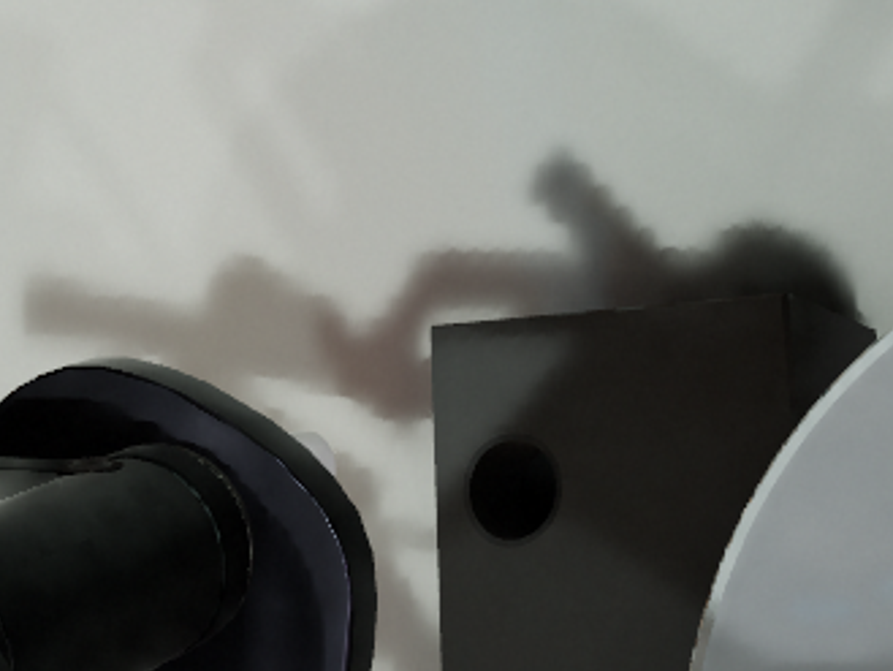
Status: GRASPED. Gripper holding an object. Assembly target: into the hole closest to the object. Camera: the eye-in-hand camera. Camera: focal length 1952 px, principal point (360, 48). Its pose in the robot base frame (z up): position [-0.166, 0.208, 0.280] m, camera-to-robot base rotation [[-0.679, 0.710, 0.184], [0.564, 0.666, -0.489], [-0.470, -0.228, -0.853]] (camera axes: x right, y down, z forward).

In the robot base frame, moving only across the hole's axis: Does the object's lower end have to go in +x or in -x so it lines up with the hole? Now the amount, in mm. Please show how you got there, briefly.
Move down in the image ≈ 0.1 mm, along [0.71, 0.70, 0.00]
Move away from the camera ≈ -9.6 mm, along [0.70, -0.71, 0.00]
x: 0.1 × 0.71 + -9.6 × 0.7 = -6.6 mm
Answer: 6.6 mm -x
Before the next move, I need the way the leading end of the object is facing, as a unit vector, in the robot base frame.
[-0.18, 0.00, -0.98]
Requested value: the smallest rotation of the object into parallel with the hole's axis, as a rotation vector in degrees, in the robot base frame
[0, -11, 0]
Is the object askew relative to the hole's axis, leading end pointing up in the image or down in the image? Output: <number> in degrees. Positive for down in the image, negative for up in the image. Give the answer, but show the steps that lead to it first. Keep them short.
Leading end at (306, 470)
10 mm back along its center line: (242, 479)
If it were straight, that would be at (254, 466)
The difference has a component of 14.1 px down in the image
At about 10.78 px/mm, that's 14.1 / 10.78 = 1.3 mm
Its tail end leans asin(1.3 / 10) = 7° that way, so its leading end points up in the image
Answer: -7
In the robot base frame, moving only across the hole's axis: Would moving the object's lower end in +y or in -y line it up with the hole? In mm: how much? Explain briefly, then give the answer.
Move down in the image ≈ 0.1 mm, along [0.71, 0.70, 0.00]
Move away from the camera ≈ -9.6 mm, along [0.70, -0.71, 0.00]
y: 0.1 × 0.7 + -9.6 × -0.71 = 6.9 mm
Answer: 6.9 mm +y
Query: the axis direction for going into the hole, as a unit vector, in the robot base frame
[0.00, 0.00, -1.00]
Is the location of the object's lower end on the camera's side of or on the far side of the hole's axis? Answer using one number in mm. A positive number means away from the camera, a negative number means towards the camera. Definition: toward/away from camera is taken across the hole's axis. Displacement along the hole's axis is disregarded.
+9.6
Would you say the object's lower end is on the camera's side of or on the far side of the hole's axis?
far side
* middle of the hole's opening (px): (512, 490)
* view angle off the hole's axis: 24°
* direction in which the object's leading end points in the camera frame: [0.59, 0.09, 0.80]
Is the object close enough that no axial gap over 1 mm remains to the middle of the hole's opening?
no
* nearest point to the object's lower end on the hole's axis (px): (391, 479)
